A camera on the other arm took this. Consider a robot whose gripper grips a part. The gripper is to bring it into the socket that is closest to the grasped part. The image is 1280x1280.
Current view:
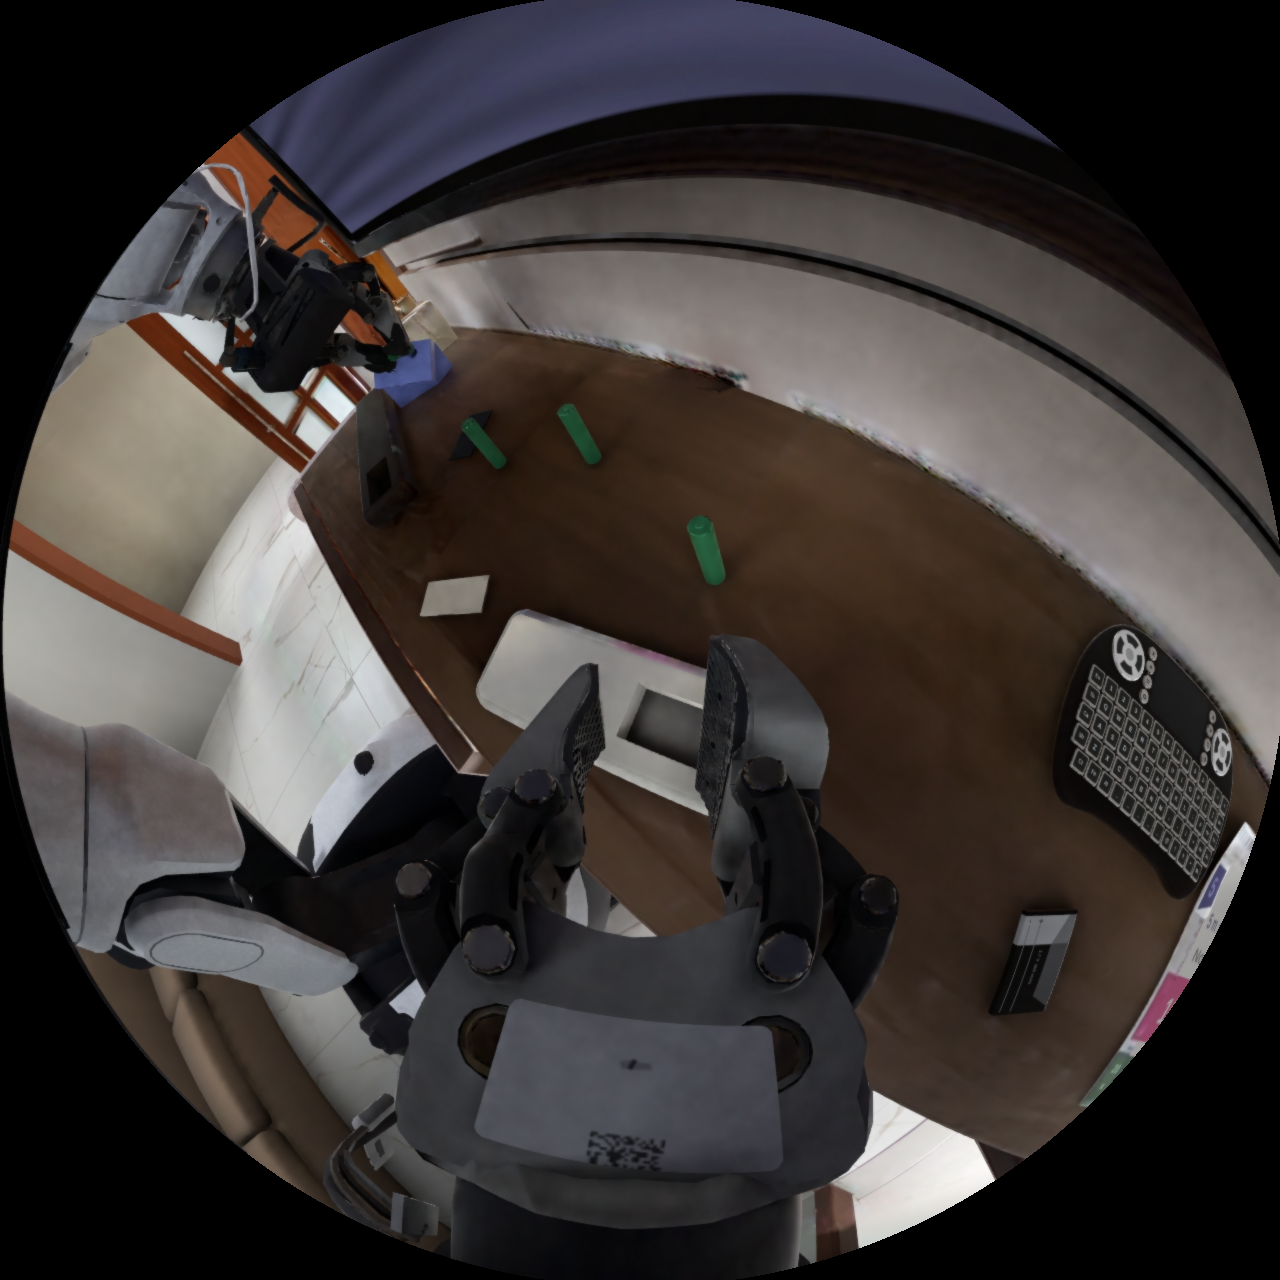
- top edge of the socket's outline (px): (410, 347)
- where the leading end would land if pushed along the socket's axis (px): (413, 350)
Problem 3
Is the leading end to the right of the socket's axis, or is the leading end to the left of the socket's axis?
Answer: right
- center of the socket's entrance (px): (411, 352)
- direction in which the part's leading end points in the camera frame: [-0.16, -0.67, 0.72]
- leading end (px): (409, 348)
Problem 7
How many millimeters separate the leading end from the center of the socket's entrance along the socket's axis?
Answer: Can't tell exactly when looking along the axis: probably 20 to 67 mm. A look from the side would settle it.
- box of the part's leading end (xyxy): [404, 343, 414, 354]
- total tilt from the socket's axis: 12 deg
